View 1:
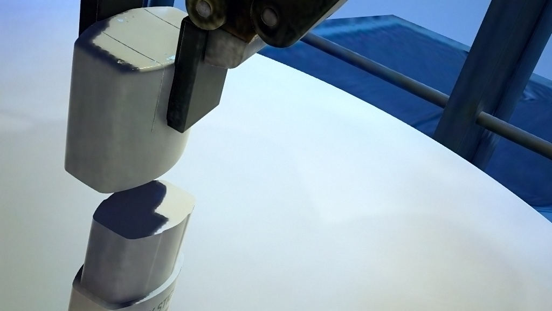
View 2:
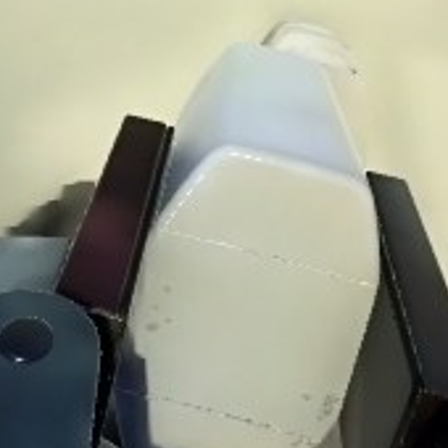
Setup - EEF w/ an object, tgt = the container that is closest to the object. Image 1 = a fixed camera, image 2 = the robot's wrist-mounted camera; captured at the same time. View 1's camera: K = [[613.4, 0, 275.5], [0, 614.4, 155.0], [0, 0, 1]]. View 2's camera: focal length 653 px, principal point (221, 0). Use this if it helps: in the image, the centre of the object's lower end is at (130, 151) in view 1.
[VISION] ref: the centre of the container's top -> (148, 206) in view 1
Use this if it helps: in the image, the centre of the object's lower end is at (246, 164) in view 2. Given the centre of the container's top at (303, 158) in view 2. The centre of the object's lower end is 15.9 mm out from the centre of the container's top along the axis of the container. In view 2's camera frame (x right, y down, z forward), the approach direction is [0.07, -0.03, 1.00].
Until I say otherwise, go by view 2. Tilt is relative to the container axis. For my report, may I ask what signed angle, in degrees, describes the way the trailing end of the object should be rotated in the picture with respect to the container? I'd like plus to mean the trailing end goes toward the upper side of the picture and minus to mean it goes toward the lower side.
+10°
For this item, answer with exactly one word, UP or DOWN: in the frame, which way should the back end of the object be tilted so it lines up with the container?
UP
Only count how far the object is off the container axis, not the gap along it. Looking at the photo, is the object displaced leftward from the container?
Yes
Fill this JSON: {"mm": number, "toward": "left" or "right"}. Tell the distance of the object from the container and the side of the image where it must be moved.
{"mm": 11.3, "toward": "right"}
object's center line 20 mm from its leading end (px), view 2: (244, 223)
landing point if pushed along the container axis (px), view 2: (249, 142)
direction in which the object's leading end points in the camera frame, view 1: [-0.28, 0.77, 0.57]
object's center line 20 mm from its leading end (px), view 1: (139, 102)
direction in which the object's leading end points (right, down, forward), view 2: [0.05, -0.21, 0.98]
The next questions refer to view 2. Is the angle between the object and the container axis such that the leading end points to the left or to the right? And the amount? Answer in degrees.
1° left
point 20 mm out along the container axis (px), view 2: (309, 189)
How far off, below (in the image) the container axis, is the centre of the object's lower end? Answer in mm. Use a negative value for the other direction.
-3.1
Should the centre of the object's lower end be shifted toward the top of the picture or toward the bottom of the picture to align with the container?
down
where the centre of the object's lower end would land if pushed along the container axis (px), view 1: (121, 191)
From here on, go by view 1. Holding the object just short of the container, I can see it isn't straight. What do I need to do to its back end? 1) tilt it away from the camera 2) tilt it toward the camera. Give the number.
1
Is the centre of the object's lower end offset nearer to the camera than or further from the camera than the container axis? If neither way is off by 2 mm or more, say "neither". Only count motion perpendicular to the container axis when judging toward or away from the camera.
further
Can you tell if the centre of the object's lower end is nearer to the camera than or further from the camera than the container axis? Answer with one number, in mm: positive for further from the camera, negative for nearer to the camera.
6.0
